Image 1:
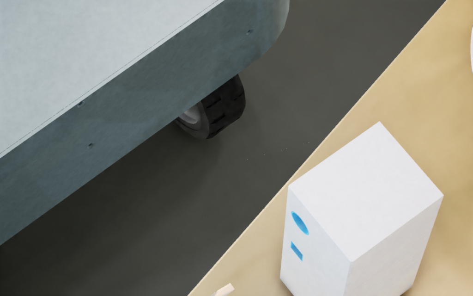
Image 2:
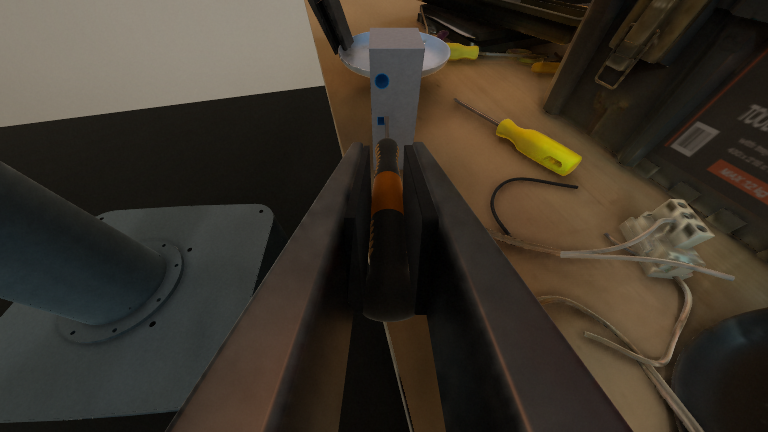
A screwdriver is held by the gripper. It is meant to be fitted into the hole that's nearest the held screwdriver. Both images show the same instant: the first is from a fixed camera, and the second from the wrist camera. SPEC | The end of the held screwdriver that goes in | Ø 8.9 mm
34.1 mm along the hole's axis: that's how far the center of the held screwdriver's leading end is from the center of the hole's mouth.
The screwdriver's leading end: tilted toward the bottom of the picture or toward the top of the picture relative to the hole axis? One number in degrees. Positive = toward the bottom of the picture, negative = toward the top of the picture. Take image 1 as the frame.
3
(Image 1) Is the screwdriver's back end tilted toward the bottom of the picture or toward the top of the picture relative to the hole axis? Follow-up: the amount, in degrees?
up, 3°
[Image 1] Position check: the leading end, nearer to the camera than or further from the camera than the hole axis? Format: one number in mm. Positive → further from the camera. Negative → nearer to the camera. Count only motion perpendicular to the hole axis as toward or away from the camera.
7.1
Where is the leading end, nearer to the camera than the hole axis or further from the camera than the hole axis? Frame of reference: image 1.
further
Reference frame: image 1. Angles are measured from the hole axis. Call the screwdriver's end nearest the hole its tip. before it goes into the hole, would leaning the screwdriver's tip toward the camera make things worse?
no
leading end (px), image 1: x=232, y=286
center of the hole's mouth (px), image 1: x=300, y=223
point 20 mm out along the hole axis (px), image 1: x=258, y=253
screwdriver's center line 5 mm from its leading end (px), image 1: x=221, y=293
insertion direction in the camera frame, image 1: [0.80, -0.55, 0.24]
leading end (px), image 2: x=386, y=116
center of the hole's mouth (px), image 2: x=381, y=81
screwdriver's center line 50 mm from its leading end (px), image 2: x=387, y=156
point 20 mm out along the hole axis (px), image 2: x=382, y=94
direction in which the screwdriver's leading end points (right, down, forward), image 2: [0.00, -0.71, 0.70]
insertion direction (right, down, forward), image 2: [-0.02, -0.79, 0.61]
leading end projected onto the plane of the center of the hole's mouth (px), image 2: x=385, y=92
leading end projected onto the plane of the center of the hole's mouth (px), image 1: x=303, y=235
